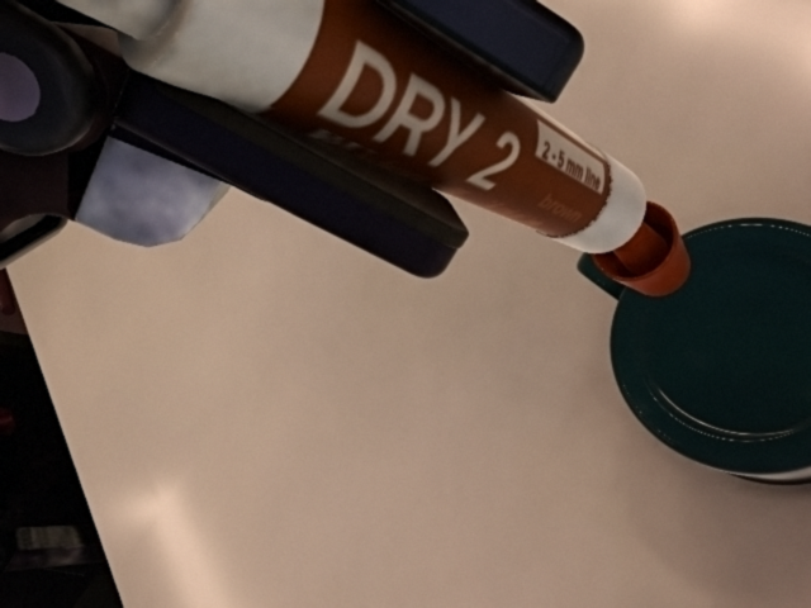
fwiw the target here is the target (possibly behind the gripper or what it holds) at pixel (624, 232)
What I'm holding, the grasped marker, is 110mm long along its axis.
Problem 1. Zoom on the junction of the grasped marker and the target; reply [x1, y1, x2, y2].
[520, 130, 680, 290]
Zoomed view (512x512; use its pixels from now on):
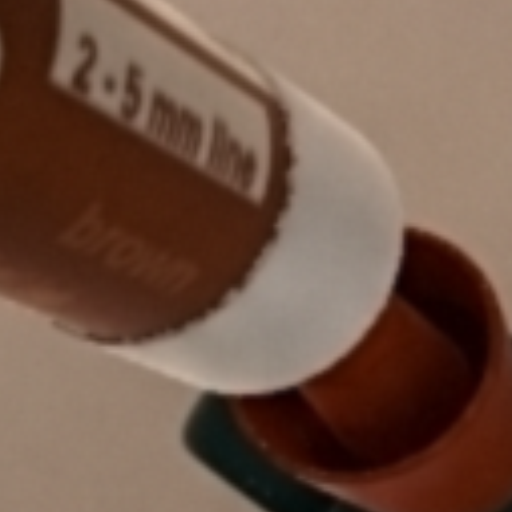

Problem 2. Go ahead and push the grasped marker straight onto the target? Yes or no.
No. Tilt the grasped marker's upper end 5° right and 5° up in the image, pivoting on its lower end. Then guide it straight on.

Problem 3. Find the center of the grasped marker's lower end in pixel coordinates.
[265, 256]

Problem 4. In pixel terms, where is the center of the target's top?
[333, 326]

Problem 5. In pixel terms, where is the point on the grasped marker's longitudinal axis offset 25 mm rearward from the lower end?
[67, 144]

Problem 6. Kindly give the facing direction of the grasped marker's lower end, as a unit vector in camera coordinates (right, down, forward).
[0.66, 0.12, 0.74]

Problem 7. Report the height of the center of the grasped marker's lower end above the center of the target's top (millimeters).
13 mm

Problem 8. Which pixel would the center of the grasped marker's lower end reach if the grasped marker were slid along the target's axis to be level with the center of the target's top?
[330, 325]
